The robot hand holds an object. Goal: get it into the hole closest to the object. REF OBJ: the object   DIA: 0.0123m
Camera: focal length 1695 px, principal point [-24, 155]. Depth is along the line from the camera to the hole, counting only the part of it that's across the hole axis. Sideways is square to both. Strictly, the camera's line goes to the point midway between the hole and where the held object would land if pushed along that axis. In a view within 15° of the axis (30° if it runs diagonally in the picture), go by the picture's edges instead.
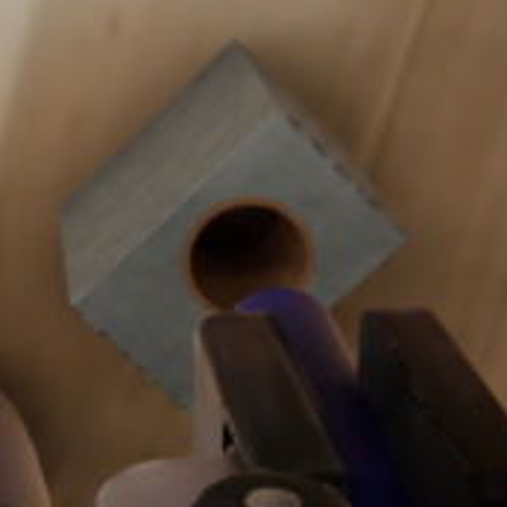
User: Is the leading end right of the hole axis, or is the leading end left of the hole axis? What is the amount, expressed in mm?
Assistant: Left, 0.1 mm
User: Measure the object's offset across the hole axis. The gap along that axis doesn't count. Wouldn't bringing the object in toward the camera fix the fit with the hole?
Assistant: No
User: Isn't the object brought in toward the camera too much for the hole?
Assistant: Yes
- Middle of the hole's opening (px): [248, 260]
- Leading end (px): [279, 337]
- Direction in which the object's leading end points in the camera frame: [0.02, -0.28, 0.96]
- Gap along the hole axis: 28.7 mm
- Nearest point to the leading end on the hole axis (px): [286, 352]
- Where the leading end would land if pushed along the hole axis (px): [241, 246]
